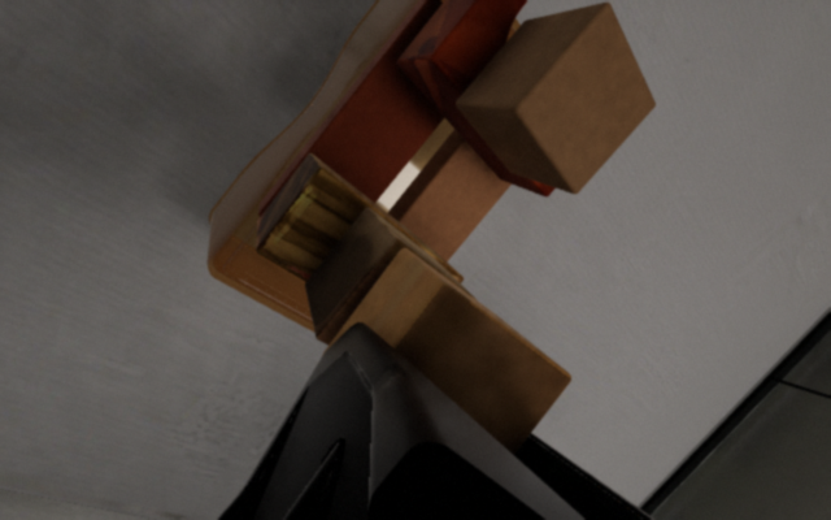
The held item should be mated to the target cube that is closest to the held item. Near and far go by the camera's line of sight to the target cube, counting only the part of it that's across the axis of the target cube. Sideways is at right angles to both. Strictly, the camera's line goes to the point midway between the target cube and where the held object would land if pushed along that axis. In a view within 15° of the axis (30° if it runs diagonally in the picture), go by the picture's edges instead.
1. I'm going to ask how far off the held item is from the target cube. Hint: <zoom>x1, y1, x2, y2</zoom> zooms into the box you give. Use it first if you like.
<zoom>280, 120, 580, 420</zoom>
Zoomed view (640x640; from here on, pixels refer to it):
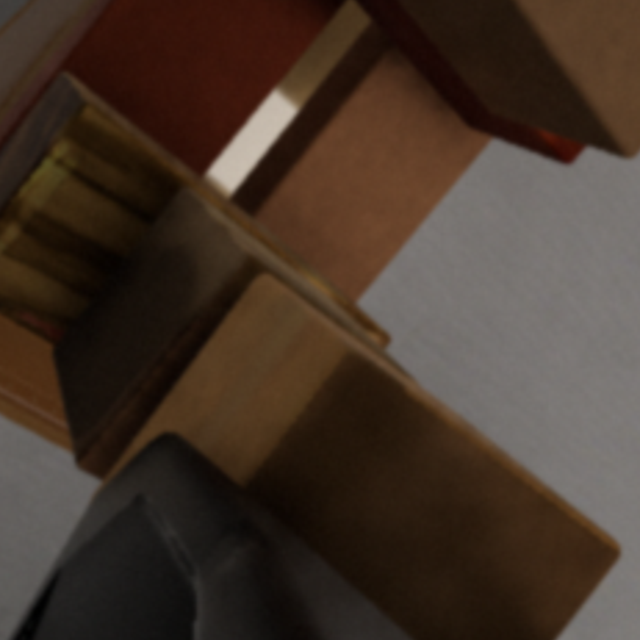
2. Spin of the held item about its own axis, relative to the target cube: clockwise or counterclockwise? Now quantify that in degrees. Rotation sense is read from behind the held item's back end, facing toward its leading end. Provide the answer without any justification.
Counterclockwise, 1°
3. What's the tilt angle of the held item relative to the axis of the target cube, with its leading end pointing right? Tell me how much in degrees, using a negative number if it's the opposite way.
+1
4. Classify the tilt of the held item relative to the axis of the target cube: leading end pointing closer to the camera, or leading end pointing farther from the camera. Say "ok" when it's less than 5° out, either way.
Farther
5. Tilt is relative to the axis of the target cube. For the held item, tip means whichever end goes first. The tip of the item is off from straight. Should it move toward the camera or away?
toward
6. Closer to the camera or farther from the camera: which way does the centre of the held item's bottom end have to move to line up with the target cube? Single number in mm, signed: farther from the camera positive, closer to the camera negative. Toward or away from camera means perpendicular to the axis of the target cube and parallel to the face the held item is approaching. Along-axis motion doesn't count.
-0.4
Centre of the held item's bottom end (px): (284, 458)
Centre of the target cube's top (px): (261, 427)
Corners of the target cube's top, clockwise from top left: (249, 252), (427, 388), (270, 573), (70, 471)
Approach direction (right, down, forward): [-0.34, -0.37, 0.86]
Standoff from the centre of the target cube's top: 6.3 mm
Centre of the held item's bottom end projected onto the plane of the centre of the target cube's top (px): (265, 428)
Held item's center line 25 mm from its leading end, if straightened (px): (392, 629)
